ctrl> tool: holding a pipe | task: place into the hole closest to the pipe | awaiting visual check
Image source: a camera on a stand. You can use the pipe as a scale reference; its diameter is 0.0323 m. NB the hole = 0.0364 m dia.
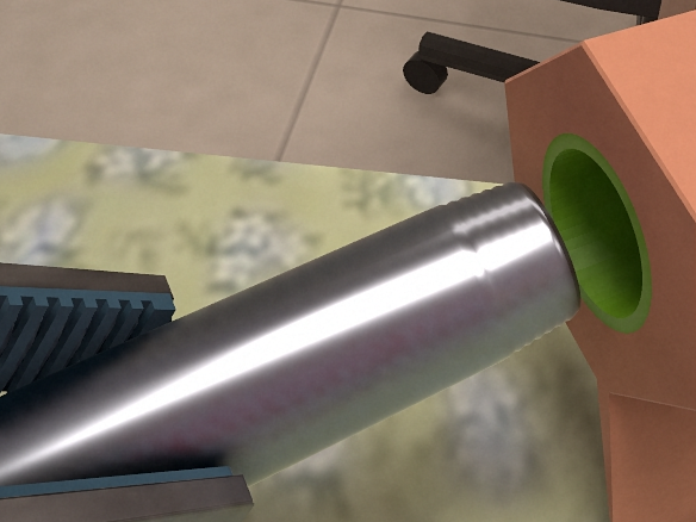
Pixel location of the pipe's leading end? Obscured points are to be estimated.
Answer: (546, 247)
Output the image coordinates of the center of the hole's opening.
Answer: (593, 234)
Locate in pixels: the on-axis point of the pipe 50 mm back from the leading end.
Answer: (305, 359)
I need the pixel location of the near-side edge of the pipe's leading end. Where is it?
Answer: (564, 241)
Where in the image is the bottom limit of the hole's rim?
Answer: (624, 318)
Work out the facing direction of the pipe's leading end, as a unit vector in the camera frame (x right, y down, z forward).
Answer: [0.86, -0.39, 0.32]
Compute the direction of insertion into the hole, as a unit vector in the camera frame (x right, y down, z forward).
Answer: [0.85, -0.29, 0.44]
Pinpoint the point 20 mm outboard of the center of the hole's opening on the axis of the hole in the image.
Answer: (505, 266)
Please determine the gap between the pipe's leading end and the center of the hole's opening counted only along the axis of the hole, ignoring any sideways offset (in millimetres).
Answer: 11 mm
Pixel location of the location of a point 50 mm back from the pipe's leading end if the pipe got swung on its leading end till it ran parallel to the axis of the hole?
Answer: (299, 337)
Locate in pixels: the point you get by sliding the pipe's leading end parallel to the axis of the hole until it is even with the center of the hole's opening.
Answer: (595, 229)
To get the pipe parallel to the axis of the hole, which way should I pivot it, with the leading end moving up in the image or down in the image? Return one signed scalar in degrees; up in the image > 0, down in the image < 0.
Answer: -5
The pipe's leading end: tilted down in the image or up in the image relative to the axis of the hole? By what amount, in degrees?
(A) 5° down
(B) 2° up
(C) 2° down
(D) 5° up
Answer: D
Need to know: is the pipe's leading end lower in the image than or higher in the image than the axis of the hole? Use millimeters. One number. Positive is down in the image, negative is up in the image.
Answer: -1
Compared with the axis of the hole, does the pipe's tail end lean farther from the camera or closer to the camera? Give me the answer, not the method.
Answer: Farther
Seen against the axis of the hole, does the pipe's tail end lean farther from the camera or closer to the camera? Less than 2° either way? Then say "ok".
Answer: Farther
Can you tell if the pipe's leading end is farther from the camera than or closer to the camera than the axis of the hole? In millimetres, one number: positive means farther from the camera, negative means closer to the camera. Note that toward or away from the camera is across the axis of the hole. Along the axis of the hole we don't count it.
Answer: -2
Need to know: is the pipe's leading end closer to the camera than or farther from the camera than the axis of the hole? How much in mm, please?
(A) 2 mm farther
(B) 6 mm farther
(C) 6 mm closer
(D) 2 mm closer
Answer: D
